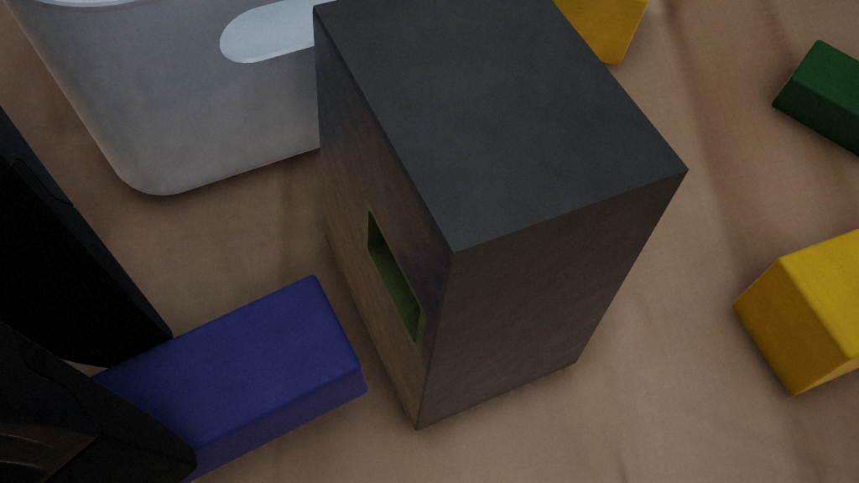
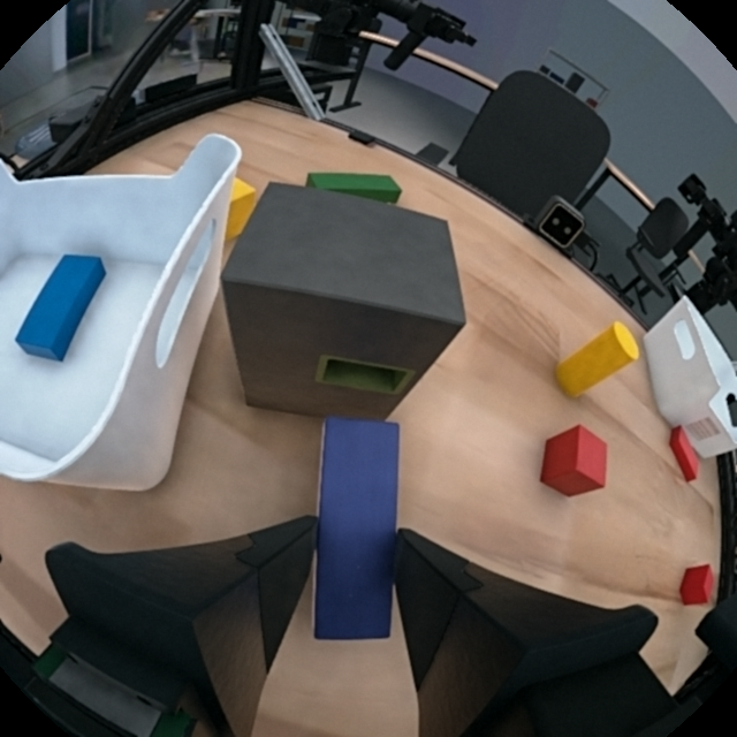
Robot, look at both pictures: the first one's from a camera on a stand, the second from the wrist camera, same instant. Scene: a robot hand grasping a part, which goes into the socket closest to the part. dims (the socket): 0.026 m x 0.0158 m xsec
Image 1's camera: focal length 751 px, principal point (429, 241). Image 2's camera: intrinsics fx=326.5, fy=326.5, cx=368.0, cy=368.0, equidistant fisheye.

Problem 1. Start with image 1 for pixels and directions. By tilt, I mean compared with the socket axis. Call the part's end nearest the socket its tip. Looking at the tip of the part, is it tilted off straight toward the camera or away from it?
Toward
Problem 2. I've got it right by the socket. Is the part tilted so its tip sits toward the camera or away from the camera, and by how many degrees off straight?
Tip toward the camera, 6°
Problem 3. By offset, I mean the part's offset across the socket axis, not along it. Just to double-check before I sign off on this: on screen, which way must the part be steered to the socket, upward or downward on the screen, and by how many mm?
Upward, 7.4 mm
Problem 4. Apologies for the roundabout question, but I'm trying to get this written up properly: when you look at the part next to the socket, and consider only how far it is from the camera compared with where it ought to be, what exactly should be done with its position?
Move it closer to the camera
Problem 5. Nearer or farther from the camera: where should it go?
nearer
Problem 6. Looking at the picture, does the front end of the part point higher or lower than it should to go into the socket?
higher
